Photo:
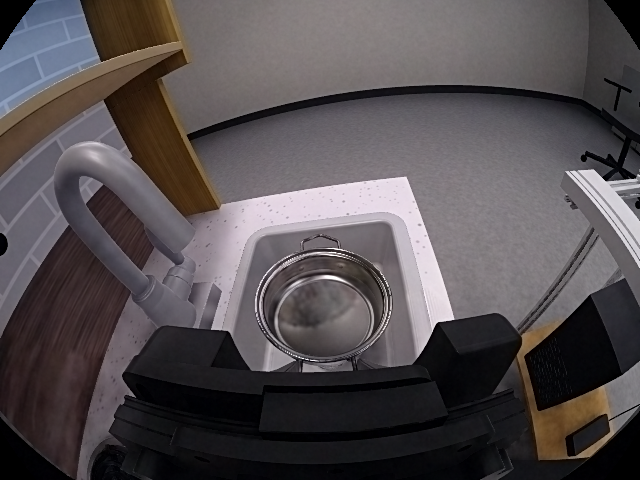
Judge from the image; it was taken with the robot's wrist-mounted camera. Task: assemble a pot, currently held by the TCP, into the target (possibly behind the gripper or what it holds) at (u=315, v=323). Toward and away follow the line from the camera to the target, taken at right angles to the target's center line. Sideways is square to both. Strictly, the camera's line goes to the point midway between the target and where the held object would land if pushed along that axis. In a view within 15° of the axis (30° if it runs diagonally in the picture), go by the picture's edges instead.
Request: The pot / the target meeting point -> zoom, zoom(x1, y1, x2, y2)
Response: zoom(210, 100, 590, 480)
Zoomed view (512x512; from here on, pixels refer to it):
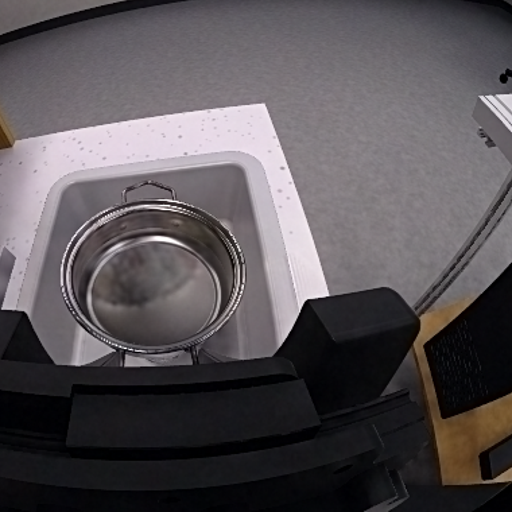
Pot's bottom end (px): [153, 292]
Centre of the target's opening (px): [142, 300]
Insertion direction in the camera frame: [0.21, 0.69, 0.70]
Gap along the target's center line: 8.5 mm
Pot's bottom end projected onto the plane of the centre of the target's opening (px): [156, 298]

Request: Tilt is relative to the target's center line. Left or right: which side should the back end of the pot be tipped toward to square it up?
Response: Left

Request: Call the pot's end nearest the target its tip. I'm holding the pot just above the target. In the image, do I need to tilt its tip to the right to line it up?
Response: Yes
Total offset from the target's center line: 8.9 mm
